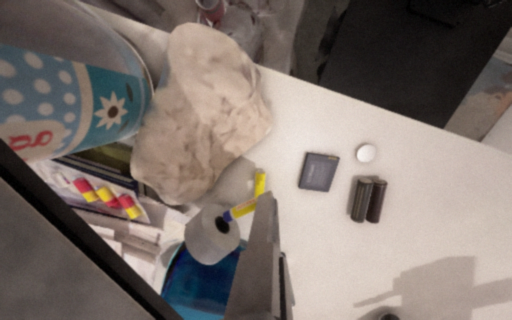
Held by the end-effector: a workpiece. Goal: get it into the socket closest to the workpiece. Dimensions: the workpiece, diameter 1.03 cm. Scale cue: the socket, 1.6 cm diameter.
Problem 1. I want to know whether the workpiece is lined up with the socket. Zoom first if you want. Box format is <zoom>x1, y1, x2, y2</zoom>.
<zoom>180, 170, 280, 270</zoom>
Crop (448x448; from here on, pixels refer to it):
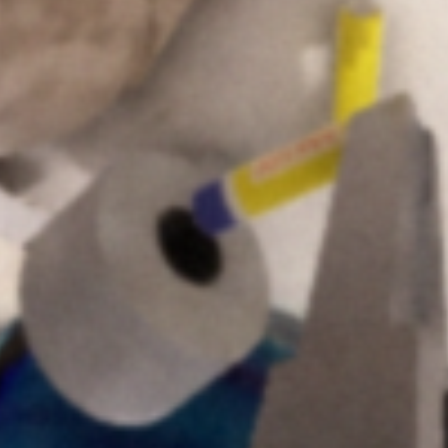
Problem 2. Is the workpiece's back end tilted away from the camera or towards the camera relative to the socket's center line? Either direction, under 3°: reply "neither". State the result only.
away
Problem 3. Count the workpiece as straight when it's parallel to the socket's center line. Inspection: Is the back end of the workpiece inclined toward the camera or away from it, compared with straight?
The back end is inclined 8° away from the camera.
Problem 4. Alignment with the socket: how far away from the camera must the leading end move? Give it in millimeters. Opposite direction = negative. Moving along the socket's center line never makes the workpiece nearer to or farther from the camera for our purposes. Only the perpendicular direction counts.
2
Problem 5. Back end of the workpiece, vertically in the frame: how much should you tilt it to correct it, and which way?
15°, up
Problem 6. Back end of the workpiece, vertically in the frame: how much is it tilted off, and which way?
15°, down
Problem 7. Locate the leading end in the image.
[197, 215]
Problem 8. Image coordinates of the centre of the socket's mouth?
[190, 245]
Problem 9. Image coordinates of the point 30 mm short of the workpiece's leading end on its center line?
[326, 156]
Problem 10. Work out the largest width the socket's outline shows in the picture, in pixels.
78 px
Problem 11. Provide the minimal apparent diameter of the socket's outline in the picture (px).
49 px
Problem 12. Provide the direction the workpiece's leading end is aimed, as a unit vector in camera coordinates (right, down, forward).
[-0.89, 0.44, 0.13]
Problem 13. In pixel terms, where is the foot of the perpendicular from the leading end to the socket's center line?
[212, 227]
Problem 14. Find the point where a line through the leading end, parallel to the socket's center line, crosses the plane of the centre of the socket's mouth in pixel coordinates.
[176, 233]
